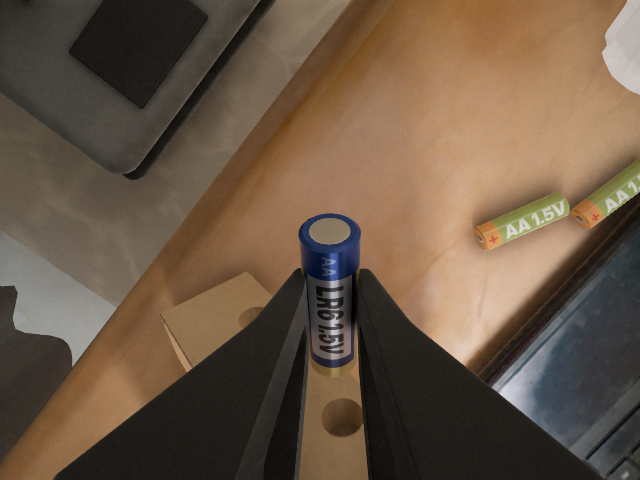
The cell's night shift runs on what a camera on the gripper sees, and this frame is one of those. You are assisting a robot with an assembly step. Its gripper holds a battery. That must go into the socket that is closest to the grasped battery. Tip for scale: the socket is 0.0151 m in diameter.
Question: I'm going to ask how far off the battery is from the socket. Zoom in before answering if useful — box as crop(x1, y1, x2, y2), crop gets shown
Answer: crop(220, 110, 590, 480)
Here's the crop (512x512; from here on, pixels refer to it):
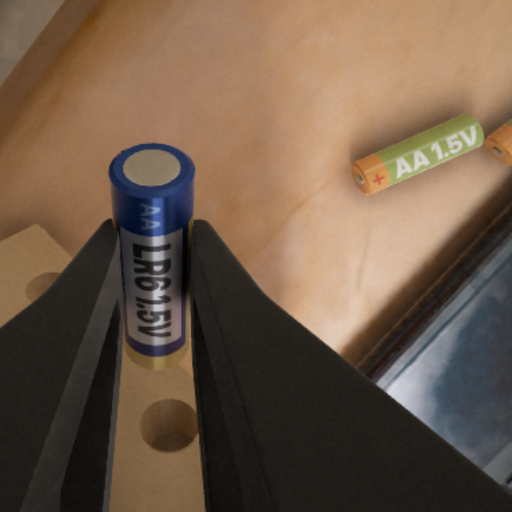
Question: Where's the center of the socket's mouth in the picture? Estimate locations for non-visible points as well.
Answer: [169, 424]
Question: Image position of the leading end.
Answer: [156, 344]
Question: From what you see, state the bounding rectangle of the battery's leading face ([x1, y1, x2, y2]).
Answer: [123, 317, 189, 373]
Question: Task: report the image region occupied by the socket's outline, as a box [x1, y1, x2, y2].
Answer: [139, 398, 199, 452]
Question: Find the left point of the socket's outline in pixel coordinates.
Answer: [139, 428]
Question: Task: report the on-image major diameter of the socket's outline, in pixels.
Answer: 60
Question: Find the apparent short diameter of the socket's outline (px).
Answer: 53
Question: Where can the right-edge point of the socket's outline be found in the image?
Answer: [198, 419]
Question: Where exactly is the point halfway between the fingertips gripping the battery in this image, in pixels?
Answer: [156, 244]
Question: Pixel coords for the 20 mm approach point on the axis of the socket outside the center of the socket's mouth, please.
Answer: [161, 373]
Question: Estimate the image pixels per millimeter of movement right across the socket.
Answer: 4.0
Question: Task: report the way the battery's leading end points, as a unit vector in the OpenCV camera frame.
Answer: [0.04, 0.76, 0.65]
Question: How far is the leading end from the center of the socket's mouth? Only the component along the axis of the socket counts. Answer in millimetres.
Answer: 33.5 mm
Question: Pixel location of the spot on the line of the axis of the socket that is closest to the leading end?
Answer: [155, 333]
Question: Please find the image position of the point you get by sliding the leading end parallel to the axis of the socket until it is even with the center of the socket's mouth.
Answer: [170, 434]
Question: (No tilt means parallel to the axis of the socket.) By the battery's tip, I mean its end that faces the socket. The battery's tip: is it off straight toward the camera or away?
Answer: Away, by 7°.
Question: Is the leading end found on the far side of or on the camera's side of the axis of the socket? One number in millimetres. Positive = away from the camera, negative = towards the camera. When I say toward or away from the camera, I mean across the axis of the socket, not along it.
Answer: -2.9
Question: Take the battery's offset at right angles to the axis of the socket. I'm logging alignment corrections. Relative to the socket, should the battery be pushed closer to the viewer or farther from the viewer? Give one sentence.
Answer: It should be pushed farther from the viewer.
